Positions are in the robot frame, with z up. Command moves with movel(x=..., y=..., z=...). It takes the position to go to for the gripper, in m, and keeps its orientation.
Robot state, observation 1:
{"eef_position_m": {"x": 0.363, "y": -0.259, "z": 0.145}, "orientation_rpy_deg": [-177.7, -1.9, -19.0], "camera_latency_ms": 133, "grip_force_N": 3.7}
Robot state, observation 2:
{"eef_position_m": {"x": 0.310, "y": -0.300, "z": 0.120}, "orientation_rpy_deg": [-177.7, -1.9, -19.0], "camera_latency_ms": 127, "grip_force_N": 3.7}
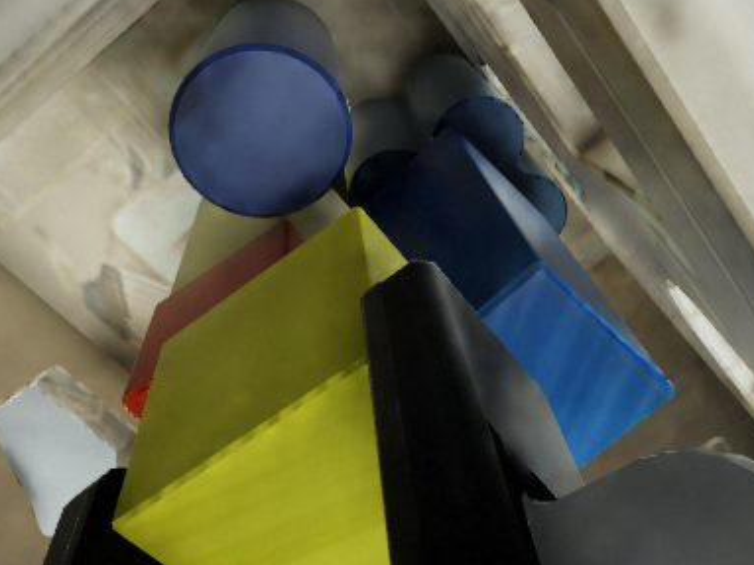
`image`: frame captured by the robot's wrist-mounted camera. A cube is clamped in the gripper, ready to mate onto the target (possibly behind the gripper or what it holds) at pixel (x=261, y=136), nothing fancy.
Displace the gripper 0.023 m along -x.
movel(x=0.287, y=-0.300, z=0.120)
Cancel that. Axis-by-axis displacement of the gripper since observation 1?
{"x": -0.053, "y": -0.041, "z": -0.025}
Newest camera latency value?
127 ms
